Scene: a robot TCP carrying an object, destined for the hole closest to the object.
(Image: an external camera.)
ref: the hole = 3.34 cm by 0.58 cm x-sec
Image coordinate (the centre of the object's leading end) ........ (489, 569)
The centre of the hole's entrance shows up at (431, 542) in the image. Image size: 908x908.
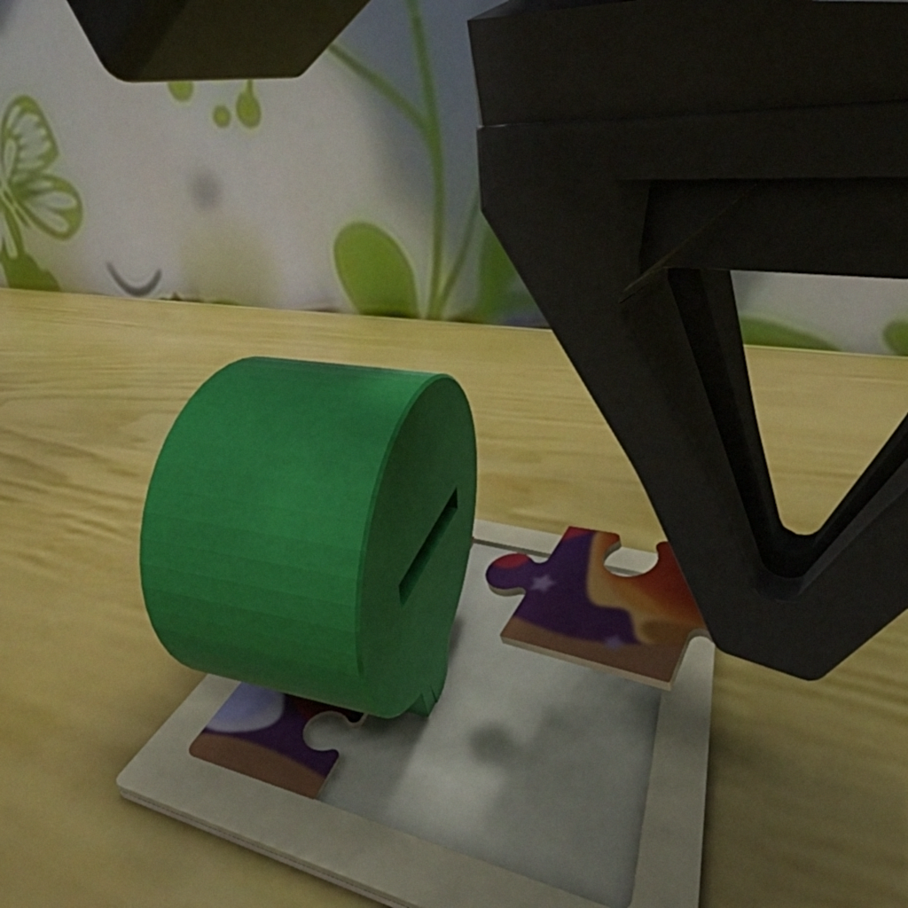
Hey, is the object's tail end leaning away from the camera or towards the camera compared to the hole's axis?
Towards
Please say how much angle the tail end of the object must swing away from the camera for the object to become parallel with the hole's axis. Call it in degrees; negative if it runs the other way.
19
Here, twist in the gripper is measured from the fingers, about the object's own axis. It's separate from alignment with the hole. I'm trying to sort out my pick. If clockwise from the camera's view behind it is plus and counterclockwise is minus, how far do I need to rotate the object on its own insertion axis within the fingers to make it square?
9°
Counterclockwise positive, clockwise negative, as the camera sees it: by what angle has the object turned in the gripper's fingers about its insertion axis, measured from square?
9°
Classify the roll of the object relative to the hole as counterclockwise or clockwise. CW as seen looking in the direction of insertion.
Counterclockwise
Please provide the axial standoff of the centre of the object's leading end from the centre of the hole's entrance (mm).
12
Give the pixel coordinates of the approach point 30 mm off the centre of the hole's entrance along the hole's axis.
(586, 568)
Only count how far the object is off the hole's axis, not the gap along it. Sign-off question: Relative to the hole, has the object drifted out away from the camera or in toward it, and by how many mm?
Out away from the camera, 3 mm
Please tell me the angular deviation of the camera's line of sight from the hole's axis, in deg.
73
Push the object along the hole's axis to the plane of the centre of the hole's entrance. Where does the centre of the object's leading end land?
(433, 559)
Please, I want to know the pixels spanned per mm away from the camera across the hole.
1.5
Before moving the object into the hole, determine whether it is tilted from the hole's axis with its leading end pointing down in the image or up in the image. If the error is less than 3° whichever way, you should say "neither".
neither
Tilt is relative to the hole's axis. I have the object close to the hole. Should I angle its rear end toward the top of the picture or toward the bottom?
Top
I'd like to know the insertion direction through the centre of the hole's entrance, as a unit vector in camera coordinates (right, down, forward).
[-0.95, -0.12, 0.28]
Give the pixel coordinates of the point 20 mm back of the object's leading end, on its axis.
(584, 590)
